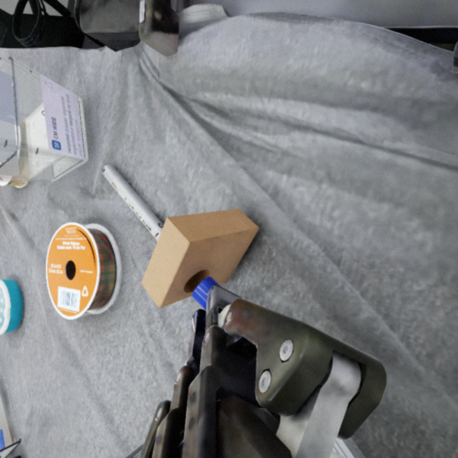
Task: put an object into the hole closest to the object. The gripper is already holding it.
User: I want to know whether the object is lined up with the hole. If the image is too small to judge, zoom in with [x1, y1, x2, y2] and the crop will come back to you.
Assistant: [140, 220, 240, 320]
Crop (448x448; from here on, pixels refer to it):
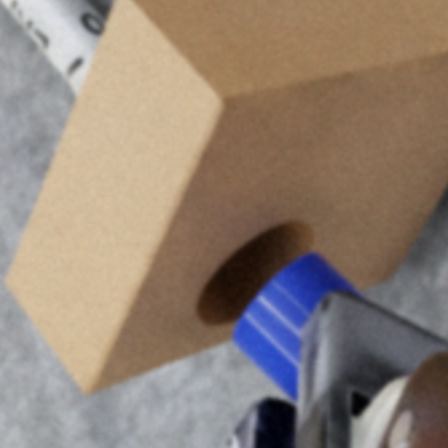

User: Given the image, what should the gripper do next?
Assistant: Tilt the object's tail end 6° left and 8° closer to the camera, pivoting on its leading end. Move the object 7.4 mm farther from the camera. Then guide it straight in.

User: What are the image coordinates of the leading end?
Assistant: (275, 297)

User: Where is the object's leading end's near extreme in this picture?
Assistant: (266, 284)

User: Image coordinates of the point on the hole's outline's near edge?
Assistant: (236, 250)

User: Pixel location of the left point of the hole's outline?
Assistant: (200, 321)

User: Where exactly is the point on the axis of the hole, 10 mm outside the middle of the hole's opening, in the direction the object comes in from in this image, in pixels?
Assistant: (297, 322)

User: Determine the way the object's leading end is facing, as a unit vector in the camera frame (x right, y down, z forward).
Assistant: [-0.73, -0.61, 0.30]

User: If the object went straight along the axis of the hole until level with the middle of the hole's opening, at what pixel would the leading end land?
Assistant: (242, 257)

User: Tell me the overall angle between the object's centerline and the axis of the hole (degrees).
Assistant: 10
